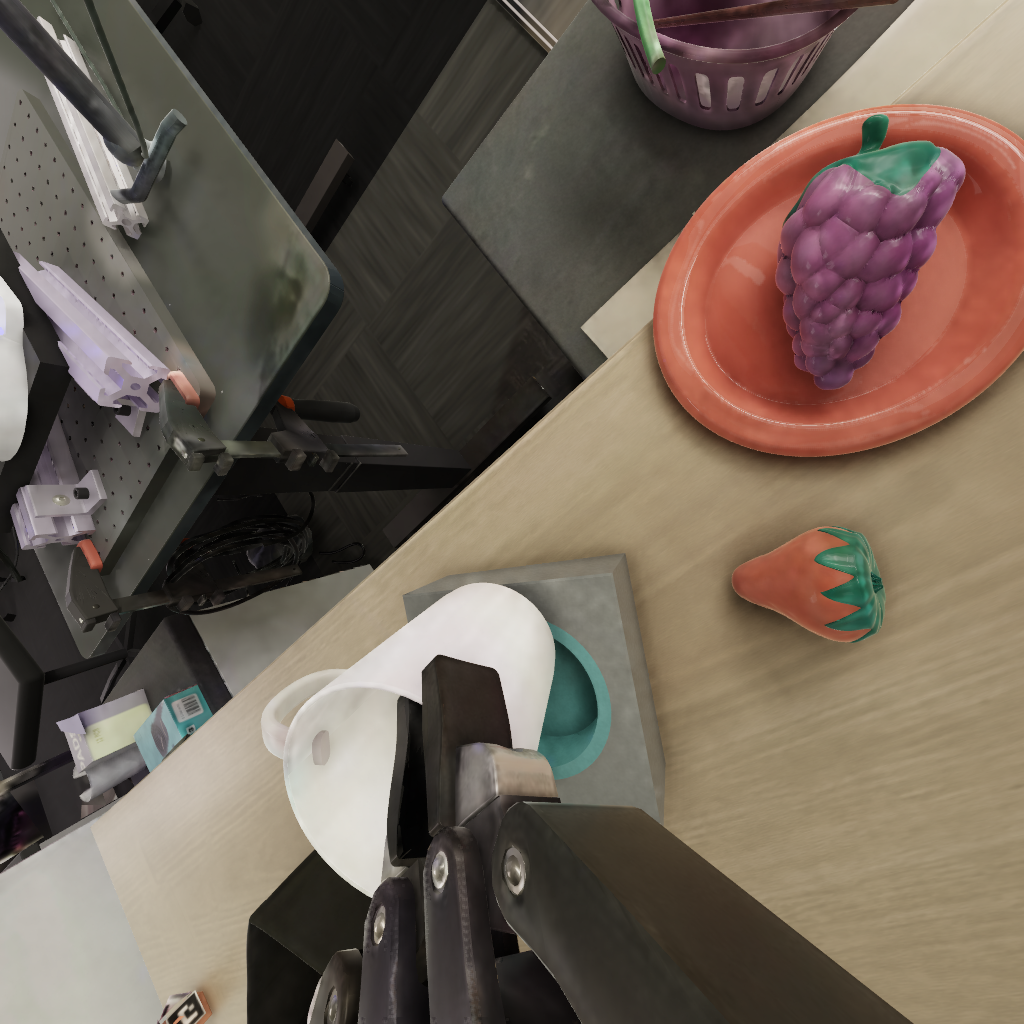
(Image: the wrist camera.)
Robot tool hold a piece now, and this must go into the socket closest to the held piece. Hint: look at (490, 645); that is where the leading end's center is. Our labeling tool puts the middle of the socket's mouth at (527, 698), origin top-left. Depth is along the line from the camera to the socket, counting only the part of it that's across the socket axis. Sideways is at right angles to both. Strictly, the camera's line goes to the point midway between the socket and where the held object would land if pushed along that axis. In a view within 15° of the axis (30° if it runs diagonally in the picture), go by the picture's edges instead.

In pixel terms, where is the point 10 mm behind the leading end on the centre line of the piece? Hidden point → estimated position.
(483, 657)

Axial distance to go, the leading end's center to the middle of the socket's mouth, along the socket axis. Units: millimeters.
7 mm

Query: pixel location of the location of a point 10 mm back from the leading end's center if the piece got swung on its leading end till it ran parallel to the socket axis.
(480, 654)

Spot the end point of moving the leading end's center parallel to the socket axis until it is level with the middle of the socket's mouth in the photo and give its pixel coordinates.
(496, 640)

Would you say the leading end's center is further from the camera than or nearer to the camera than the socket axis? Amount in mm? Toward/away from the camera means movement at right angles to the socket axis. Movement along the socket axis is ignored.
nearer, 11 mm

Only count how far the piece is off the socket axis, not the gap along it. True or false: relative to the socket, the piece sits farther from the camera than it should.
False

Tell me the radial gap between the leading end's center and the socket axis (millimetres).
31 mm
